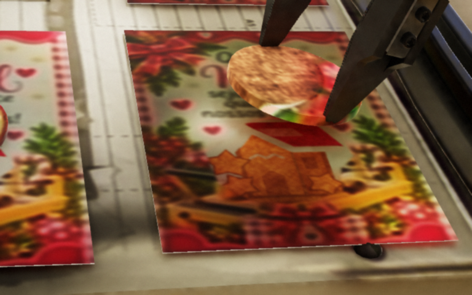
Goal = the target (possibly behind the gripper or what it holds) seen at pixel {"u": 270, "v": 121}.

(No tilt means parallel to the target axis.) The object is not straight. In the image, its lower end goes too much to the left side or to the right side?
left
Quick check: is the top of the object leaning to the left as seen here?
No.
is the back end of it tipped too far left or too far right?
right
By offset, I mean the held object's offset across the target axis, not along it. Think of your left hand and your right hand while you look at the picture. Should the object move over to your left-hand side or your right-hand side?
It should move over to the left-hand side.
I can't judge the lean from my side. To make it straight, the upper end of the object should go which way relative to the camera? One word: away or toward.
toward
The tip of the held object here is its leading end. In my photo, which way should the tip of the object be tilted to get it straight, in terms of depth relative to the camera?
Away from the camera
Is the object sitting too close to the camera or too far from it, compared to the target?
Too far
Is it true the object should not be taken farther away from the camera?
Yes
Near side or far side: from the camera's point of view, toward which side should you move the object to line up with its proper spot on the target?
Near side
